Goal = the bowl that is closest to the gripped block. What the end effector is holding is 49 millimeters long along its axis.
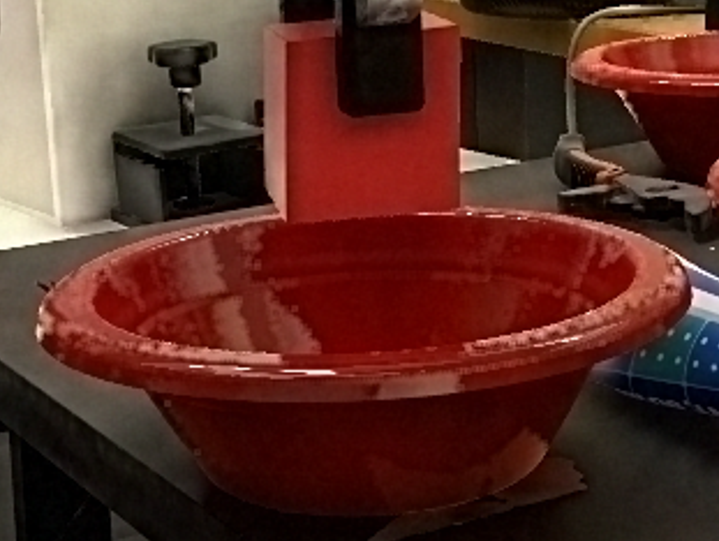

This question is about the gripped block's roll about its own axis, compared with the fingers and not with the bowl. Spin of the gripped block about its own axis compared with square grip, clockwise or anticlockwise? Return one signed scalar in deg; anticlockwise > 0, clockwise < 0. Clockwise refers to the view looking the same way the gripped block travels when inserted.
-8
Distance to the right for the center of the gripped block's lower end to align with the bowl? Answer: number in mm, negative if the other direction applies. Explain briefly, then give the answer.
Lower end at x=359, y=199, bowl at x=367, y=272
Gap along the axis ≈ 20.5 mm
Pushed straight in, it lands at x=362, y=272
Its miss has a component of 4.1 px to the left
Scale that way ≈ 3.66 px/mm
Offset = 4.1 / 3.66 = 1.1 mm
Final answer: 1.1
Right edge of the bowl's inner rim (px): x=638, y=257
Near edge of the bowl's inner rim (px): x=371, y=352
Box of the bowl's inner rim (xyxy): [91, 211, 636, 353]
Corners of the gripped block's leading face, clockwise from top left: x=264, y=188, x=424, y=175, x=461, y=211, x=286, y=225
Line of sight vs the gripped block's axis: 78°
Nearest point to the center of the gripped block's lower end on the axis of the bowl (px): x=363, y=199
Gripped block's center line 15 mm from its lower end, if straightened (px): x=356, y=144
